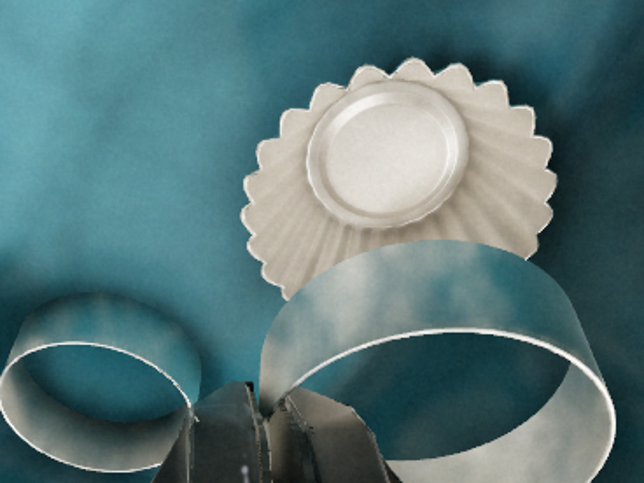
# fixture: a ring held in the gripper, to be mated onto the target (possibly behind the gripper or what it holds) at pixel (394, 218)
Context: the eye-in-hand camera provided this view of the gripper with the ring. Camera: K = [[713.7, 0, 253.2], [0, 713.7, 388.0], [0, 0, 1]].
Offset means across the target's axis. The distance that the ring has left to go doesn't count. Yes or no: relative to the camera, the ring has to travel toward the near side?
Yes
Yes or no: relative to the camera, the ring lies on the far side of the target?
Yes
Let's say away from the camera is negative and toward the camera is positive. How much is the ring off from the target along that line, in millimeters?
-7.4 mm
